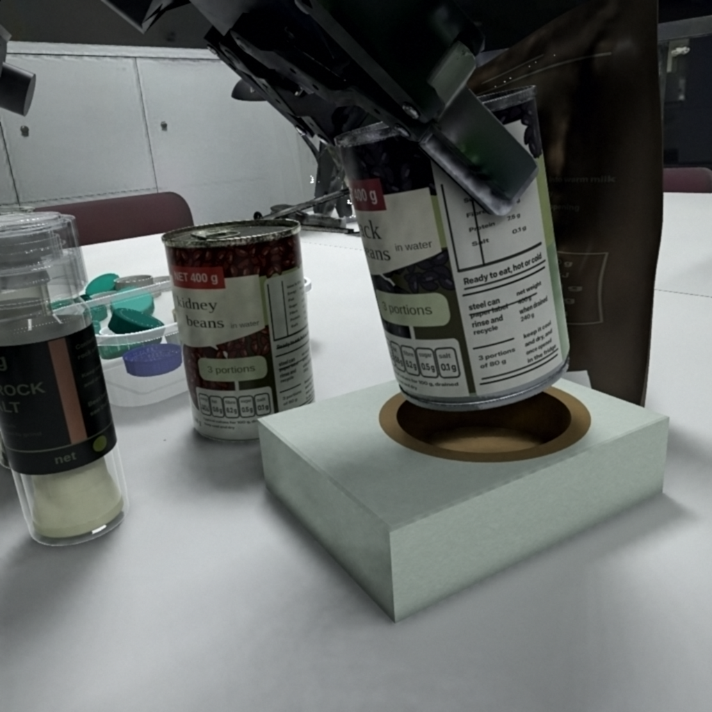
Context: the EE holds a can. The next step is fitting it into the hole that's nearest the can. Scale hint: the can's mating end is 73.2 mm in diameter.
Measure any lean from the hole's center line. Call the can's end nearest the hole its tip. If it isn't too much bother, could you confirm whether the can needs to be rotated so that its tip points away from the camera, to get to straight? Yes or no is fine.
No
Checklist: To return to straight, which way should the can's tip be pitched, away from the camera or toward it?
The tip should be pitched 4° toward the camera.
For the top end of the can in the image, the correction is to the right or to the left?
right
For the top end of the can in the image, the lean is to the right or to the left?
left
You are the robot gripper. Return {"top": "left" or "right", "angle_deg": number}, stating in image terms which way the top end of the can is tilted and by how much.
{"top": "left", "angle_deg": 9}
